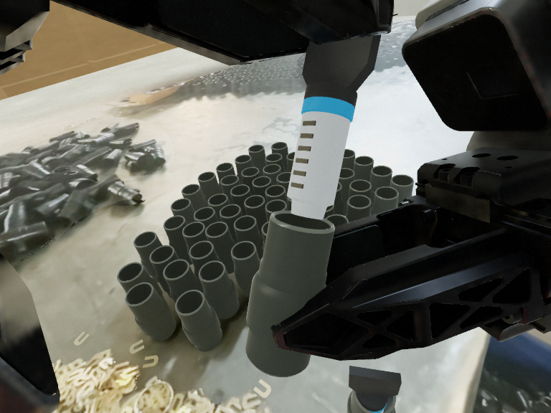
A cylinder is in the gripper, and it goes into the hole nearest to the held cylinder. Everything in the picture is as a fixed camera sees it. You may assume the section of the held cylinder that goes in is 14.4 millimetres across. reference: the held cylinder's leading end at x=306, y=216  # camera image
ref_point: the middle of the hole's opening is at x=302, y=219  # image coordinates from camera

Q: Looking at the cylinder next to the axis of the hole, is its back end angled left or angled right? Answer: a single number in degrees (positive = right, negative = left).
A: 0.6
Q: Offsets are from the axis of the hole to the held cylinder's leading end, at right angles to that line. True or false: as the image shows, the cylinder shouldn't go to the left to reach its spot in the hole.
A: False
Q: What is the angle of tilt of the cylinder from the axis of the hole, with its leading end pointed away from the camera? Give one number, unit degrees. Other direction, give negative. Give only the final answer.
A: -8.2
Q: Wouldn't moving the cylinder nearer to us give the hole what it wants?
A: No
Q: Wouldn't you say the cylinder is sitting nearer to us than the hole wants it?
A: Yes
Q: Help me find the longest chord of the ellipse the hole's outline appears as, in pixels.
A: 58
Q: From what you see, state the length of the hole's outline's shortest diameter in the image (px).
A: 14
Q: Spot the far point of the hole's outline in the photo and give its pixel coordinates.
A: x=304, y=213
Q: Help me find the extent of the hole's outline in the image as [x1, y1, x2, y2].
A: [274, 211, 331, 229]
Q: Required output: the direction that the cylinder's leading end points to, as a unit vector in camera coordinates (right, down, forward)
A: [-0.19, 0.98, 0.08]
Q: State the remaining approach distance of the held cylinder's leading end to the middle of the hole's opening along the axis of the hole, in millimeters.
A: 2 mm
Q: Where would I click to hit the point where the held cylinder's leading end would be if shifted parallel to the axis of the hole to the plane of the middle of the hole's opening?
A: x=305, y=222
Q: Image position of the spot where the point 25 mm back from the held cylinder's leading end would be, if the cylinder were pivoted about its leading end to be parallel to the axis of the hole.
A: x=322, y=133
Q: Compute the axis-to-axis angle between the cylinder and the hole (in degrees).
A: 8.2
